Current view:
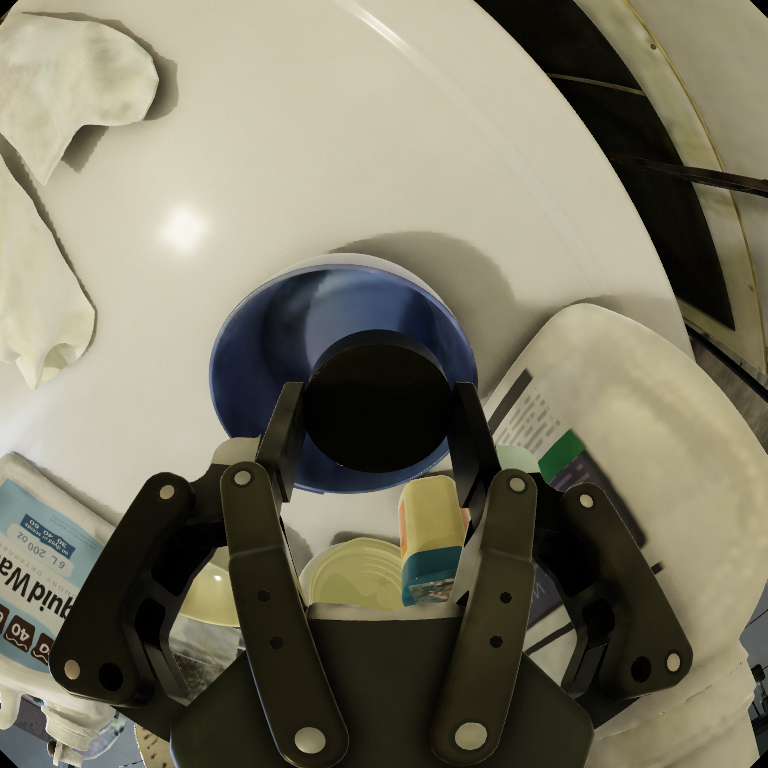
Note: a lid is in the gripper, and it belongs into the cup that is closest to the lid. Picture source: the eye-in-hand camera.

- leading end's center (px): (377, 394)
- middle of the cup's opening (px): (340, 401)

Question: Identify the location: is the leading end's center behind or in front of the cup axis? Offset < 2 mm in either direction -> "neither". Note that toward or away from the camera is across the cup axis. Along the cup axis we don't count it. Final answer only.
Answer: in front

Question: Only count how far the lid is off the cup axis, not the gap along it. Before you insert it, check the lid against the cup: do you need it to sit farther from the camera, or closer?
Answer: Farther
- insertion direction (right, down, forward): [-0.03, -0.52, 0.85]
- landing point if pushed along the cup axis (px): (377, 385)

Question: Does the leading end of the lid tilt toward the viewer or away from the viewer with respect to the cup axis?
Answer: away

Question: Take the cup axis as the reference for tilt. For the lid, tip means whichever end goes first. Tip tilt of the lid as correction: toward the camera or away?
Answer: As correction, the tip should be tilted 3° toward the camera.
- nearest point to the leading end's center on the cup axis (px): (338, 411)
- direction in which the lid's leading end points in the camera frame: [-0.04, -0.47, 0.88]
